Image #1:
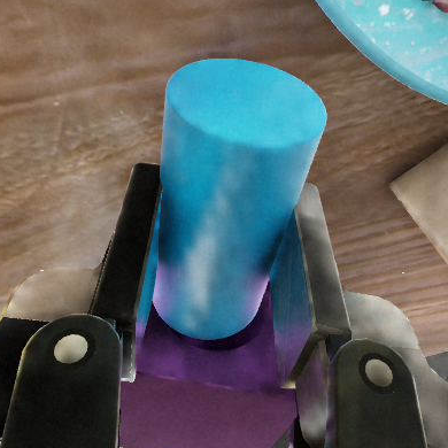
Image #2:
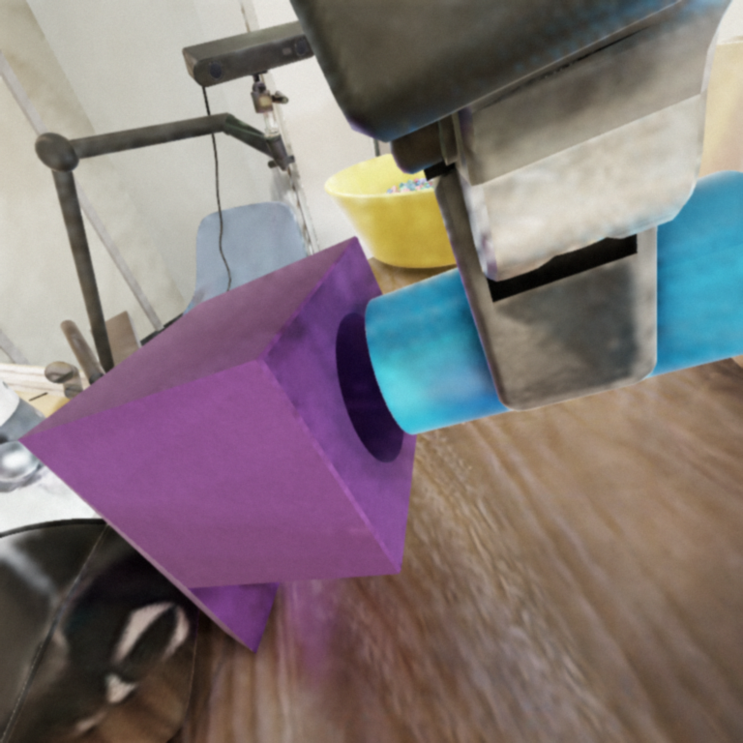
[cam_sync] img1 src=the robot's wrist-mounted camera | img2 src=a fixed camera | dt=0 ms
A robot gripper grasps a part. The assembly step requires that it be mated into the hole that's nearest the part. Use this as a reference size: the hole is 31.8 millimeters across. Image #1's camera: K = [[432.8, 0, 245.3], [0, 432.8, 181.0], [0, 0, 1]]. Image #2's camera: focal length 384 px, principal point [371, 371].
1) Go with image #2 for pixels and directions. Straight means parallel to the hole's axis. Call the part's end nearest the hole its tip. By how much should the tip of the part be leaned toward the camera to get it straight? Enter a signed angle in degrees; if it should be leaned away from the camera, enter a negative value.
-4°

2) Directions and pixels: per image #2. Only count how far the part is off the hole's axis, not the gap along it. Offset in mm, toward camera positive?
-1.6 mm

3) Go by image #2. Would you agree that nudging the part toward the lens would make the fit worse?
No

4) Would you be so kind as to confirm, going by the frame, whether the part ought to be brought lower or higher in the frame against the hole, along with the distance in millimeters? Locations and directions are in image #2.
Lower, 2.9 mm

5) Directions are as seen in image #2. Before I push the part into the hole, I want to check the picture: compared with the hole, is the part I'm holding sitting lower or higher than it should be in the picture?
higher

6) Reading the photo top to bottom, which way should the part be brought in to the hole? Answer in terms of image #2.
Toward the bottom
